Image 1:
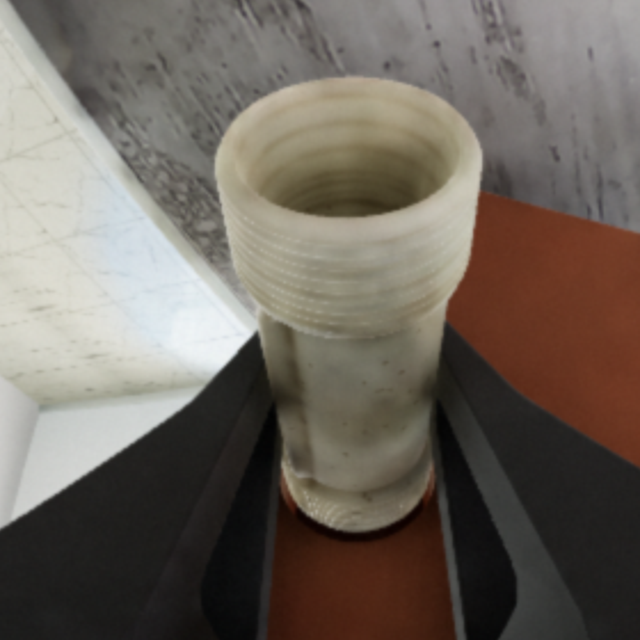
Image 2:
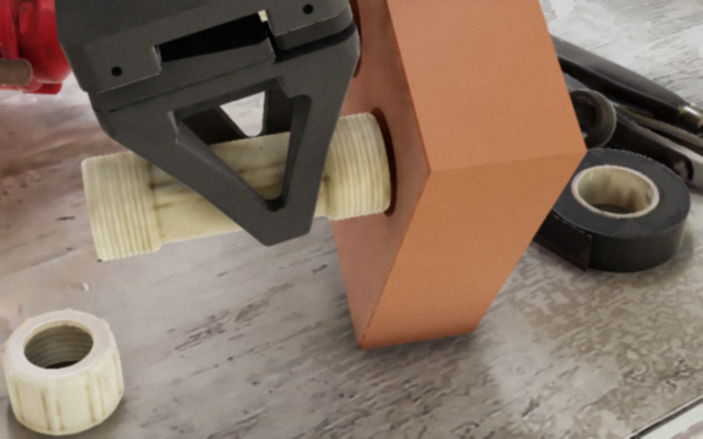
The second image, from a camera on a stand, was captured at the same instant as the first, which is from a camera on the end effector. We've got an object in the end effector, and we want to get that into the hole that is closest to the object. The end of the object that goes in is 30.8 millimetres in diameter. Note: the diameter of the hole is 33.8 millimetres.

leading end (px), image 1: (357, 469)
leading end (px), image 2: (378, 161)

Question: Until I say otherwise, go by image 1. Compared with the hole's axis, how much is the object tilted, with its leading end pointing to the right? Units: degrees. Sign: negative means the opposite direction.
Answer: -0.9

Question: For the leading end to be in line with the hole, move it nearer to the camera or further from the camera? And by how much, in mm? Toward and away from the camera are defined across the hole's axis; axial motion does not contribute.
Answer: 0.1 mm further
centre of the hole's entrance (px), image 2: (382, 161)
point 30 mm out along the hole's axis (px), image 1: (353, 412)

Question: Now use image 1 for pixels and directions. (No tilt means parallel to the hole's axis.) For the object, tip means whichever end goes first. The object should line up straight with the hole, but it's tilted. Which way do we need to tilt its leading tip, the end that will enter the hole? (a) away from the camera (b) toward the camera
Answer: a

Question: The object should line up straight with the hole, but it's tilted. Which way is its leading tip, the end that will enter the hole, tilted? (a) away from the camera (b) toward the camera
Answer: b
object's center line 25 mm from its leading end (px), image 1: (356, 415)
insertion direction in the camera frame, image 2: [0.97, -0.13, 0.20]
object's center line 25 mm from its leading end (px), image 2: (298, 175)
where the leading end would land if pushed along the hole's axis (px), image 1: (357, 471)
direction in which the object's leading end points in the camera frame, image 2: [0.97, -0.17, 0.15]
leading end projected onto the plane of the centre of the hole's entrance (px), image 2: (382, 161)
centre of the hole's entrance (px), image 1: (357, 470)
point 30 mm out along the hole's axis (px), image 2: (285, 174)
